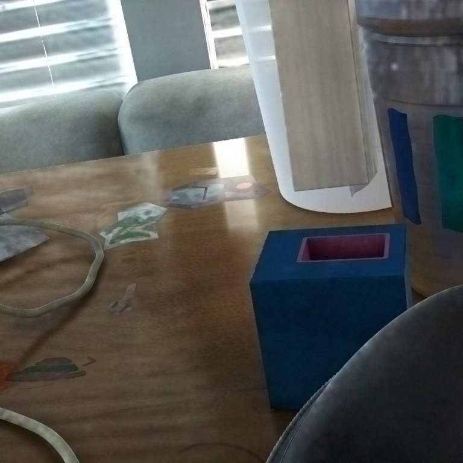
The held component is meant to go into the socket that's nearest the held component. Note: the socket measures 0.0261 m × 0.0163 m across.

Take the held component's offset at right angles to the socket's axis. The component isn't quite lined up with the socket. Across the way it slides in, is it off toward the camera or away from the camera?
away

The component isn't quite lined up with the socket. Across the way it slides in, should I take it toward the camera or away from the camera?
toward

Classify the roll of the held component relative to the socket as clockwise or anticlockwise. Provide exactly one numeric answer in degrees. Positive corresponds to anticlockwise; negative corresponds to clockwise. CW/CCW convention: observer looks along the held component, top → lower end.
-3

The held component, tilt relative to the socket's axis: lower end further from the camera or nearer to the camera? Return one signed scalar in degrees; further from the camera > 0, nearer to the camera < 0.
-14

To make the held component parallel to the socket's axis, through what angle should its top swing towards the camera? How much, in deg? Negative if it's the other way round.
14

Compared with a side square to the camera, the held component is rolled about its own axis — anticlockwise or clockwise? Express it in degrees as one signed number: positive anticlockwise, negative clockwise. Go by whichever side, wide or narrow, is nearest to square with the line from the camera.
-11

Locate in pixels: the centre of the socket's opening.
(343, 247)

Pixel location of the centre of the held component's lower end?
(334, 184)

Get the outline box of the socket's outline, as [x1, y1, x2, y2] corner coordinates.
[300, 234, 385, 261]

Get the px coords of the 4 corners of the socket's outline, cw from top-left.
(307, 238), (385, 234), (383, 257), (300, 261)

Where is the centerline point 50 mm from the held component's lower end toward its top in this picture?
(314, 26)

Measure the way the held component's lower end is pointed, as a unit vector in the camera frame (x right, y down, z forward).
[0.15, 0.97, 0.18]

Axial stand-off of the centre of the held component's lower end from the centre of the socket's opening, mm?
19.0 mm

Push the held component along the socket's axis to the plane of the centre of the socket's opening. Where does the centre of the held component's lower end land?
(340, 236)

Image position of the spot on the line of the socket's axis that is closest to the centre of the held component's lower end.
(337, 193)

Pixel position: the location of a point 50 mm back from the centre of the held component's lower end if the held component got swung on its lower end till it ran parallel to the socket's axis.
(317, 29)
